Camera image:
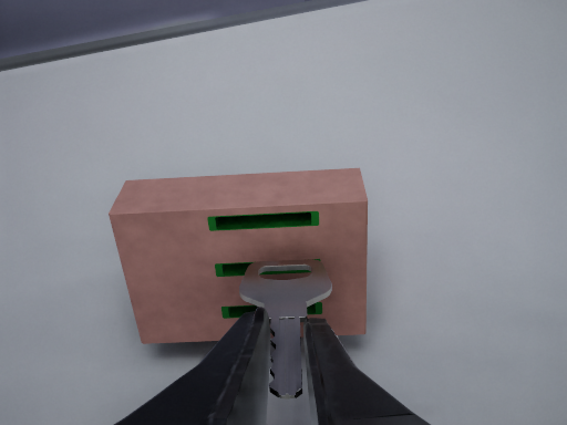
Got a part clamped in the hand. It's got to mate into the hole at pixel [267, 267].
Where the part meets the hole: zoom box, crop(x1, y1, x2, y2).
crop(120, 150, 390, 420)
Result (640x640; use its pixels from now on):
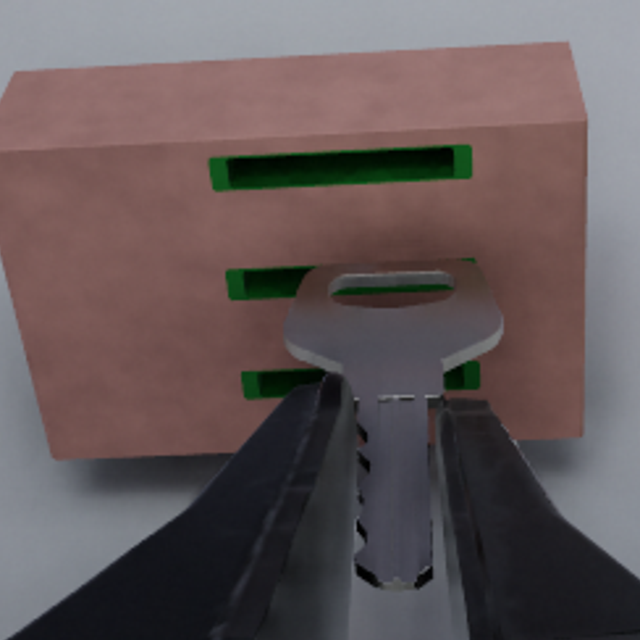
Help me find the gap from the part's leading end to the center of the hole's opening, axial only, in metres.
0.005 m
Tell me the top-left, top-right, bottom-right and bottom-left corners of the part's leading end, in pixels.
[308, 263], [476, 256], [476, 269], [309, 276]
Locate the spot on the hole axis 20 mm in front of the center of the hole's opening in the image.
[346, 381]
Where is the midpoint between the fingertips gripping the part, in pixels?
[390, 383]
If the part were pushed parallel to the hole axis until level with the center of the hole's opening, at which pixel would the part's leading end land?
[392, 243]
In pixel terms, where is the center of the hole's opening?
[351, 279]
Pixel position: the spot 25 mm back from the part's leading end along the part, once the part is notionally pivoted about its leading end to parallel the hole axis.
[391, 403]
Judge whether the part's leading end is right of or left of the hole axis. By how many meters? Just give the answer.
Right, 0.005 m
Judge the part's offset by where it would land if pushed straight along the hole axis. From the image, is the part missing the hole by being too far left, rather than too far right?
No
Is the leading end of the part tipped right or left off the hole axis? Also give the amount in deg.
0°
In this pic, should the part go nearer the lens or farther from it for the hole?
Farther
